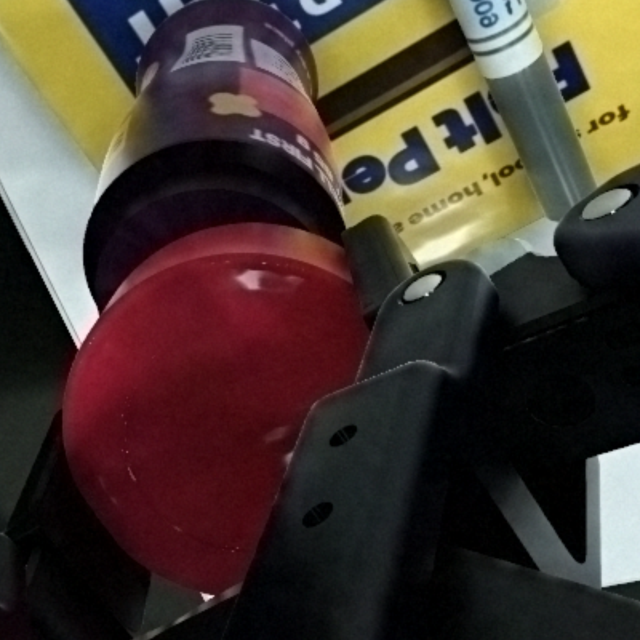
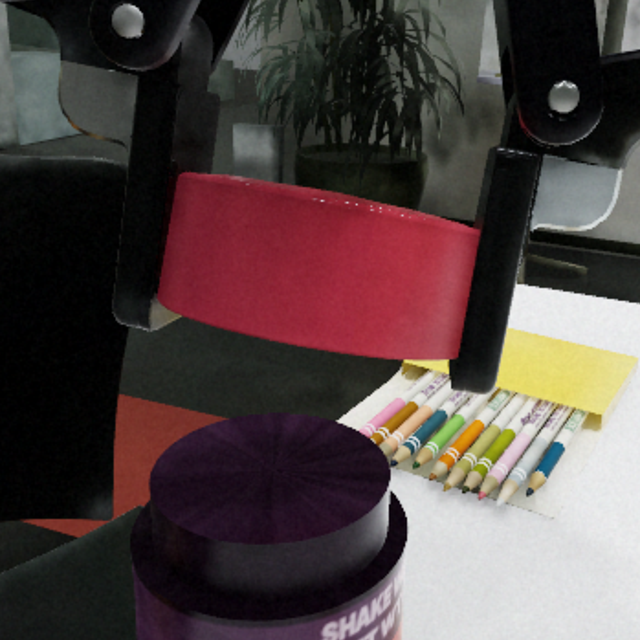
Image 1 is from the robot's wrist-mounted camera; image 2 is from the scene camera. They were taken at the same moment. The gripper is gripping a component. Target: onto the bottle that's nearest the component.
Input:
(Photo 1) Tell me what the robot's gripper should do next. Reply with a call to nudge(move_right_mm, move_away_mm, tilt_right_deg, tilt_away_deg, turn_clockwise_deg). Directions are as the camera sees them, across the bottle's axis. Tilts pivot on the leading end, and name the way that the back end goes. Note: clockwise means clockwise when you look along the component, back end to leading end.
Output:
nudge(-6.9, 3.0, 4, 17, 0)
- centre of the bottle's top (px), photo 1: [213, 297]
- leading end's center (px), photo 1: [252, 385]
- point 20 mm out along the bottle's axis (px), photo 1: [208, 363]
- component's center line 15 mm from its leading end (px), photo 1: [247, 423]
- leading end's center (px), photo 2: [314, 324]
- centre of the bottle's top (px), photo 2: [272, 469]
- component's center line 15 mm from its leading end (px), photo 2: [331, 233]
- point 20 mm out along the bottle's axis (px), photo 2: [272, 368]
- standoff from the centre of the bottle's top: 29.3 mm
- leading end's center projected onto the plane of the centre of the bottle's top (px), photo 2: [312, 478]
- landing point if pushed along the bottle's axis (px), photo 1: [252, 283]
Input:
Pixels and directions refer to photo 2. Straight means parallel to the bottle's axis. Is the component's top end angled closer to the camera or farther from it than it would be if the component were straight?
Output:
It's angled farther from the camera.
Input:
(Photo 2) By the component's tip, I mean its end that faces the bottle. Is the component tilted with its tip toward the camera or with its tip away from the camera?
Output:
It's tilted 14° with its tip toward the camera.
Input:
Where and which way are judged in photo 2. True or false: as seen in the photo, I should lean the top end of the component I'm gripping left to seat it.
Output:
True
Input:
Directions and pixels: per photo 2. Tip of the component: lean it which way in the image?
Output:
Right
